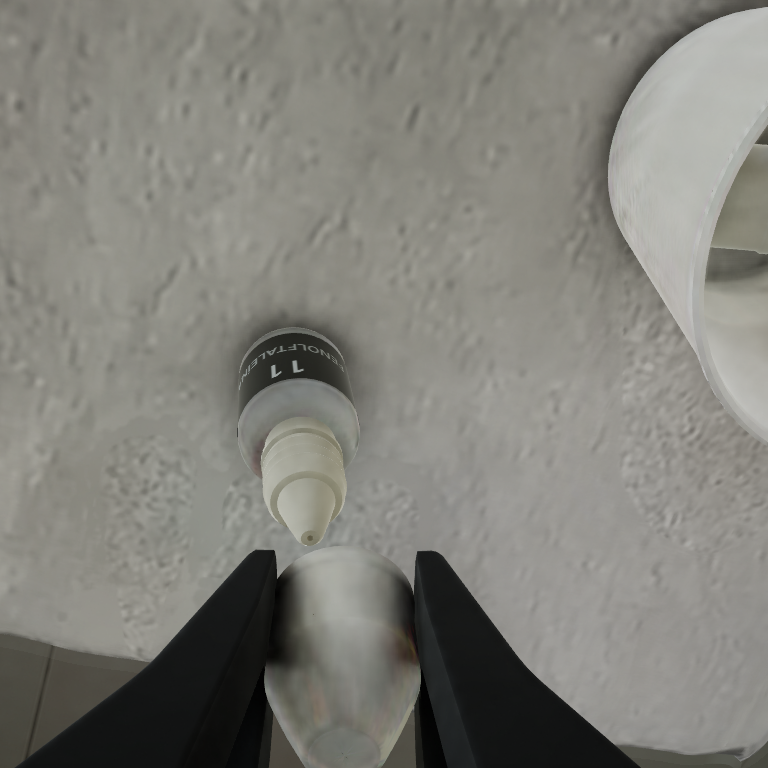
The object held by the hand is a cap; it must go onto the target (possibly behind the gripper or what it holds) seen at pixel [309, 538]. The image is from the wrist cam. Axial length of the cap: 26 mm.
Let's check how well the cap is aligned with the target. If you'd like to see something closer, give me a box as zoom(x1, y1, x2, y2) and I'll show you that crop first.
zoom(60, 338, 490, 768)
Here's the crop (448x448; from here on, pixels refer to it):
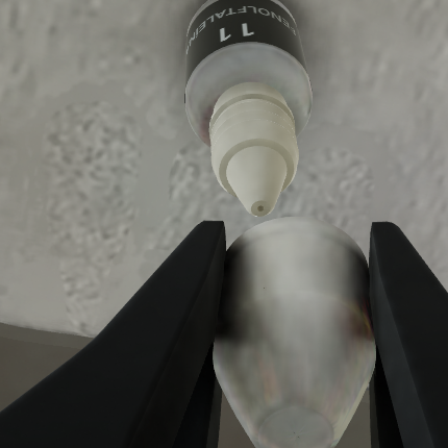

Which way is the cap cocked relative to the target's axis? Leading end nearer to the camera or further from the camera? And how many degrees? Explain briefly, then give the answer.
If it were straight, the cap would be seen about 41° from end-on
It's seen about 37° from end-on
Its rear end leans 41 - 37 = 4° nearer to the camera, so its leading end points further from the camera
So: 4° further

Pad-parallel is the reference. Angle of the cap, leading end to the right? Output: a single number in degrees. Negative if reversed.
-2
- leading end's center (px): [293, 279]
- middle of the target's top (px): [260, 208]
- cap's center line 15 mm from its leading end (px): [295, 361]
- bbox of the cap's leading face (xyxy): [218, 215, 369, 339]
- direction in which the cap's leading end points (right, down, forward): [-0.05, -0.38, 0.92]
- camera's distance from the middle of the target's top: 13.1 cm
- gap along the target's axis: 15.3 mm
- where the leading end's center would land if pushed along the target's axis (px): [286, 206]
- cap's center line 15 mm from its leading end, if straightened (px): [302, 369]
